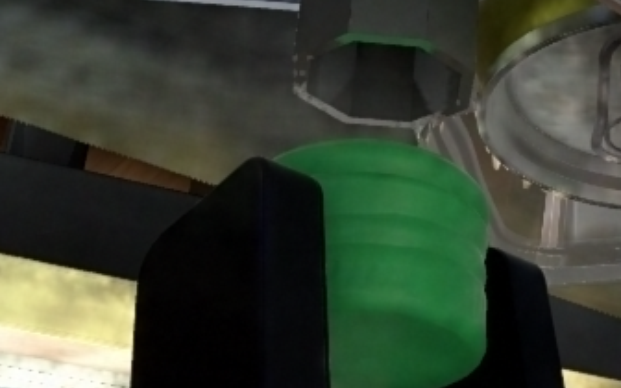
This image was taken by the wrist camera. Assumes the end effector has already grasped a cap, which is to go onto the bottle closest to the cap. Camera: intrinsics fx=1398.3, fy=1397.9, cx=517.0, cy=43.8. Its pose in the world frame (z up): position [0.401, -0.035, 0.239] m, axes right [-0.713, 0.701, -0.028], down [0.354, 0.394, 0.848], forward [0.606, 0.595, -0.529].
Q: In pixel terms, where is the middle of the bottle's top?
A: [382, 83]
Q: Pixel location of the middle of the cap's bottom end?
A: [365, 193]
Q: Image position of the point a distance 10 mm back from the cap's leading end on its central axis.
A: [360, 281]
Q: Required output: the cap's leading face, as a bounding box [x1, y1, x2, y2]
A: [242, 131, 486, 247]
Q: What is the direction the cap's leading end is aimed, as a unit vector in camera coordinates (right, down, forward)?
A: [-0.01, -0.83, 0.56]
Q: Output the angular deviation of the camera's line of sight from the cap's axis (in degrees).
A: 62
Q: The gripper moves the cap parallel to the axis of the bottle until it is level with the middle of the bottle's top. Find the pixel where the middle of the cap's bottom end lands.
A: [374, 93]
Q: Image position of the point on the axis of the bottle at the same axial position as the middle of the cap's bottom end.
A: [373, 184]
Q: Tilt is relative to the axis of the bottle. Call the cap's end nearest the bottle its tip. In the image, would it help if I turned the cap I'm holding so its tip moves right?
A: Yes
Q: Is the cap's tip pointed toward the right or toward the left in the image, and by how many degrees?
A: Toward the left, 2°
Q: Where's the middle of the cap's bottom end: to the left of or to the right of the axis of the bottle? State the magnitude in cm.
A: 0.08 cm left
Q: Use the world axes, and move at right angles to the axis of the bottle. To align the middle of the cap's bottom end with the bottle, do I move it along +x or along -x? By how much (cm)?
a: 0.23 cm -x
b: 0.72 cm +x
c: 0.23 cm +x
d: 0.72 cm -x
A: a
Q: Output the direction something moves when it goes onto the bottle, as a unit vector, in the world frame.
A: [0.00, 0.00, -1.00]
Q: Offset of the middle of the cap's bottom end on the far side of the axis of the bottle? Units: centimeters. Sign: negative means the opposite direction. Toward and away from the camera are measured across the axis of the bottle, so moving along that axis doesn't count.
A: 0.23
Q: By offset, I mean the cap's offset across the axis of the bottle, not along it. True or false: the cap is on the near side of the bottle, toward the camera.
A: False
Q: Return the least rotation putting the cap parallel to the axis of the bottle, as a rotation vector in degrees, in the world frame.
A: [0, 3, 0]
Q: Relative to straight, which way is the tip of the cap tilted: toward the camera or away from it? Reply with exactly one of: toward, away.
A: away
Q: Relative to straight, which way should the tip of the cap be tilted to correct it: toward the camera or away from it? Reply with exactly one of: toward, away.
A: toward
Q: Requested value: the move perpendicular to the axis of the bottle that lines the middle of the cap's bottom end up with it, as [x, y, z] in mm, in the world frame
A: [-2.3, -0.8, 0.0]
